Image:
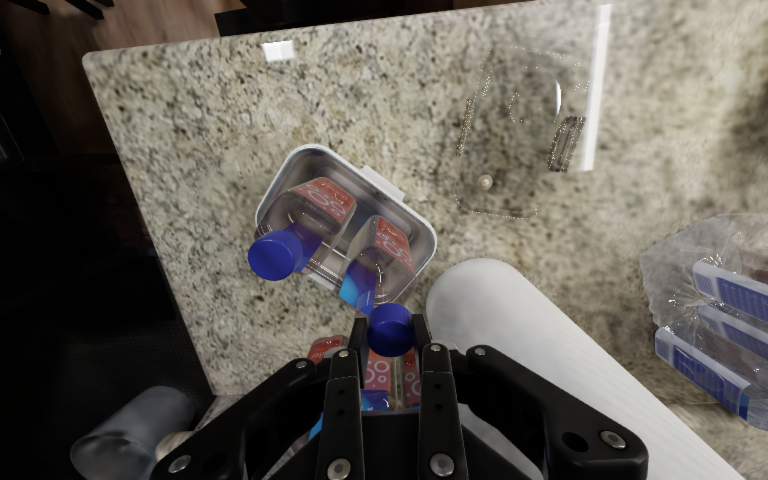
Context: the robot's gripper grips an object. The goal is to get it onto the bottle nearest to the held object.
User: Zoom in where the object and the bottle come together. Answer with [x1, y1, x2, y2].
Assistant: [350, 270, 490, 410]
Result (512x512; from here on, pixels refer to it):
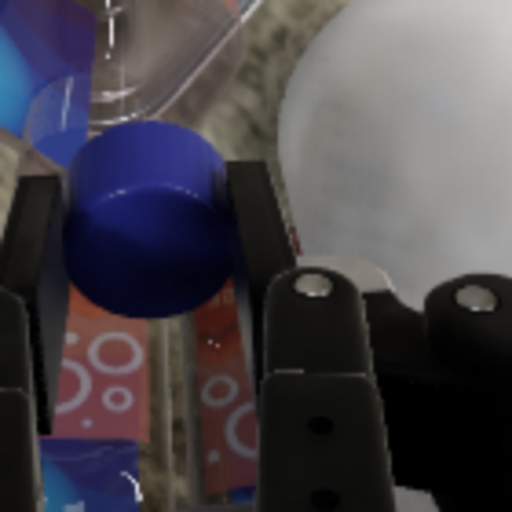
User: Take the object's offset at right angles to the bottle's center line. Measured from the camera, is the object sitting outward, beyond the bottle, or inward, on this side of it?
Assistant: Inward
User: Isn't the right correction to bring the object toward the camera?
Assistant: No
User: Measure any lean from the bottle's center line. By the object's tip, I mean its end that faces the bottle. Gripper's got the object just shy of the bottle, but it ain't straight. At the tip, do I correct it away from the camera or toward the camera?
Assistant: Away
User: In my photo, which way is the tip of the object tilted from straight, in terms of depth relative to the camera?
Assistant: Toward the camera
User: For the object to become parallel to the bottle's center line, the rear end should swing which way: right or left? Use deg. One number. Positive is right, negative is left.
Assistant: -0.8
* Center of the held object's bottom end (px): (147, 190)
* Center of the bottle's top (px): (81, 186)
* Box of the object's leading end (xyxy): [63, 120, 231, 256]
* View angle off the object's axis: 39.8 deg
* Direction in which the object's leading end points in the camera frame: [0.00, -0.38, 0.92]
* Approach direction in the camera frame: [0.01, -0.32, 0.95]
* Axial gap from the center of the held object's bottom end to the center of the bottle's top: 5.9 mm
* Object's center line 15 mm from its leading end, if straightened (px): (148, 245)
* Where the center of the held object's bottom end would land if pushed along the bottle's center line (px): (146, 171)
